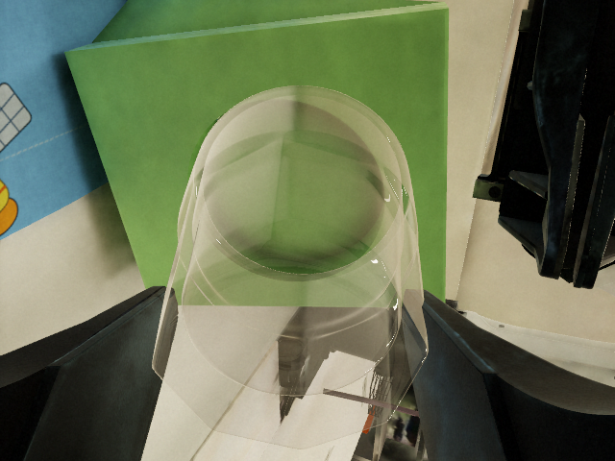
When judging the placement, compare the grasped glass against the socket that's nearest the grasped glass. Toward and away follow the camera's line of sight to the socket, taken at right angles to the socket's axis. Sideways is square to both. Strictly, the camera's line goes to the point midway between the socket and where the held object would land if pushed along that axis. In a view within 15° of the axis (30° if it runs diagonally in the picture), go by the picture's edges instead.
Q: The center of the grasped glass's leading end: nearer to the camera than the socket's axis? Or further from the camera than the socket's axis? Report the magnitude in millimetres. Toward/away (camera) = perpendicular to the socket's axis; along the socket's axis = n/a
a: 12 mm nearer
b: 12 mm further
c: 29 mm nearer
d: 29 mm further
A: a
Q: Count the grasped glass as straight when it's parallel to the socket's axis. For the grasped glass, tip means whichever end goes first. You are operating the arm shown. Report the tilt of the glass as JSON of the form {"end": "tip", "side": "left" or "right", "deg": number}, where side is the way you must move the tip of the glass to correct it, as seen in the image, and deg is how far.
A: {"end": "tip", "side": "right", "deg": 7.9}
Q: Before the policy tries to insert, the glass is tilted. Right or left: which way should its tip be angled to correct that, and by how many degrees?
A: Right, 7.9 degrees
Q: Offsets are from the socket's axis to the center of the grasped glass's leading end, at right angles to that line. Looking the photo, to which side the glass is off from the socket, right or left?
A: Right
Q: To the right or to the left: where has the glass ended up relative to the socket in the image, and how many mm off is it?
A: To the right, 6 mm
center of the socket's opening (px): (283, 199)
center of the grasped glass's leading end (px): (301, 192)
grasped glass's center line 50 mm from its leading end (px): (295, 264)
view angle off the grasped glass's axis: 26.1°
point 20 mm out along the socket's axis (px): (272, 221)
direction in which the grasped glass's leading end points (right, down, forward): [0.03, -0.51, 0.86]
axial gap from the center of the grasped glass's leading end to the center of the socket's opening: 11 mm
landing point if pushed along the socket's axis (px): (306, 181)
